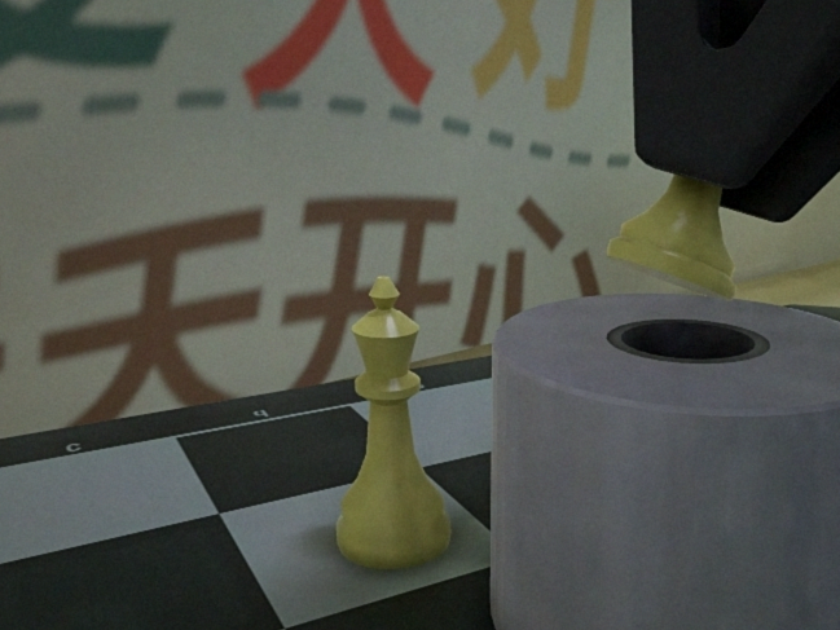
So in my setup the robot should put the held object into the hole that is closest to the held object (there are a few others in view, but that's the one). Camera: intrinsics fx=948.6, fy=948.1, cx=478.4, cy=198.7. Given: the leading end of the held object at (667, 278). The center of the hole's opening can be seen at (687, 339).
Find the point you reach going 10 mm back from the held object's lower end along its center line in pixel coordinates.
(694, 204)

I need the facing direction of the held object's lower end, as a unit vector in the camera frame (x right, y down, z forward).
[-0.35, 0.93, -0.08]

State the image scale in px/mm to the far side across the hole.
2.1

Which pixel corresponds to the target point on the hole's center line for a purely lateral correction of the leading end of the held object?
(690, 269)

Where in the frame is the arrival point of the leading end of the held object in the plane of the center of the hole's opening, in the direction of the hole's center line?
(665, 351)

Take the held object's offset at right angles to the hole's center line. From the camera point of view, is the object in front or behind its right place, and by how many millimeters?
In front, 6 mm

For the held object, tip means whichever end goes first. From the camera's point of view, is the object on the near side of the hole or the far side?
The near side.

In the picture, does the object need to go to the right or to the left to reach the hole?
It needs to go to the right.

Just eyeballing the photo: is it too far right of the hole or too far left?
It's too far left.

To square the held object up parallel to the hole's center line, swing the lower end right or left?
right

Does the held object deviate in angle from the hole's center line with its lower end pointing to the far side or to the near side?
near side

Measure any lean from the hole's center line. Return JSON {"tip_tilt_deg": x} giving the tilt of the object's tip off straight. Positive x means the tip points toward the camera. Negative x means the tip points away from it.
{"tip_tilt_deg": 17}
